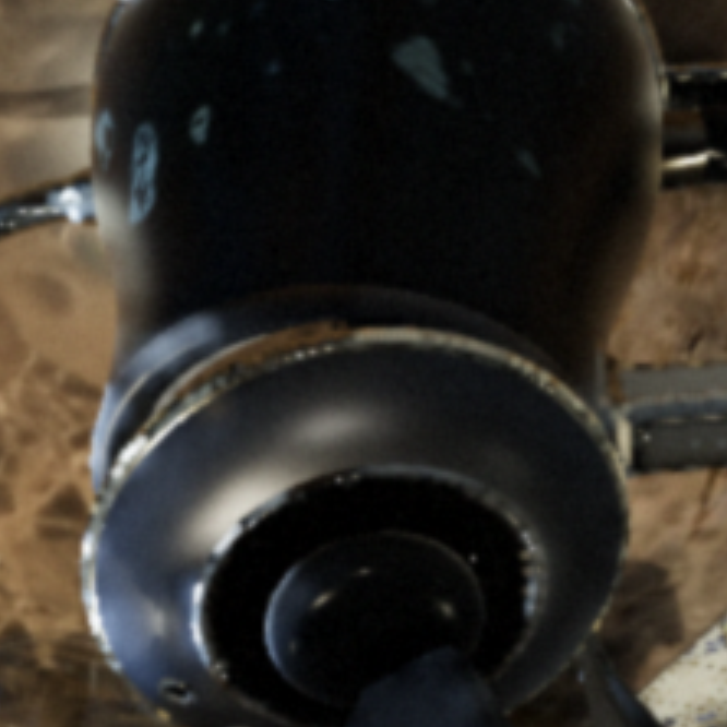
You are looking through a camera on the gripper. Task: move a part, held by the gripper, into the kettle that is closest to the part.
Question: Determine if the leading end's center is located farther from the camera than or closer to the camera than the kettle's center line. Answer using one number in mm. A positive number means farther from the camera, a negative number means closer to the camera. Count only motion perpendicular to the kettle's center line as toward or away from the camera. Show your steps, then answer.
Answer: Leading end at (349, 520), kettle at (347, 512)
Gap along the axis ≈ 17.8 mm
Pushed straight in, it lands at (355, 440)
Its miss has a component of 72.2 px closer to the camera
Scale that way ≈ 4.12 px/mm
Offset = 72.2 / 4.12 = 17.5 mm
Final answer: -17.5

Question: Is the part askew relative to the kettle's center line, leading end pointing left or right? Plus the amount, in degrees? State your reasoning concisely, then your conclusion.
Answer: Leading end at (349, 520)
20 mm back along its center line: (371, 605)
If it were straight, that would be at (342, 624)
The difference has a component of 27.4 px right
At about 7.23 px/mm, that's 27.4 / 7.23 = 3.8 mm
Its back end leans asin(3.8 / 20) = 11° that way, so its leading end points left
Final answer: 11° left

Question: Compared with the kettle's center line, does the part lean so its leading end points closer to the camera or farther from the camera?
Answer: farther

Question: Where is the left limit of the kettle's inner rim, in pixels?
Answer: (109, 489)

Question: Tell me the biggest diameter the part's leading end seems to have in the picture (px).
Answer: 457

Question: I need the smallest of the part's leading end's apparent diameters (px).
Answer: 362

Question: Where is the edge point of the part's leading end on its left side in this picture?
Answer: (117, 524)

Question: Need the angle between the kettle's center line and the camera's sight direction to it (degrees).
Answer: 47

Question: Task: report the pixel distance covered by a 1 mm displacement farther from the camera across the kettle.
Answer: 3.9

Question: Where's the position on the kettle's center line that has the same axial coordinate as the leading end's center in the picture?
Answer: (341, 591)
